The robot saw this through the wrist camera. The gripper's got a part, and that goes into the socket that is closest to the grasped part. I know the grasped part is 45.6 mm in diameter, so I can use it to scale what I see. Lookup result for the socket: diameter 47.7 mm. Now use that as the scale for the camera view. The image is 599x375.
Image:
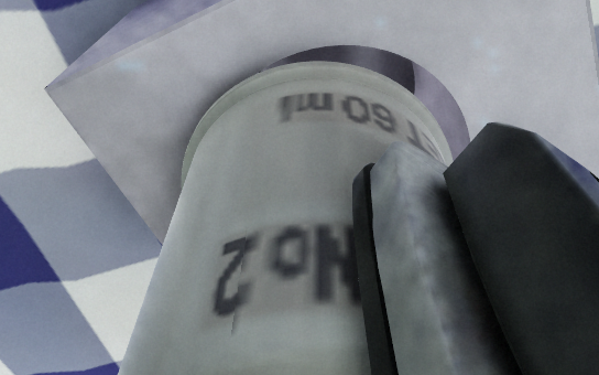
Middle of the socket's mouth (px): (338, 177)
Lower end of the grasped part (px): (316, 189)
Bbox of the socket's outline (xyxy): [202, 46, 471, 279]
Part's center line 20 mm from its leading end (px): (318, 267)
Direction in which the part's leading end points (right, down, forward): [0.02, -0.50, 0.87]
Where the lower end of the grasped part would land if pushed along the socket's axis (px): (315, 179)
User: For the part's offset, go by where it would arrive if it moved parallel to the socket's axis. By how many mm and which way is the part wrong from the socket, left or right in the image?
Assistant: 4.0 mm left
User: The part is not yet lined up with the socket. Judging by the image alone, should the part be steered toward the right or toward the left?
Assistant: Toward the right
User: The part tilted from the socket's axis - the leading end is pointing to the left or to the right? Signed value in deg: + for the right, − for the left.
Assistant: 4.2
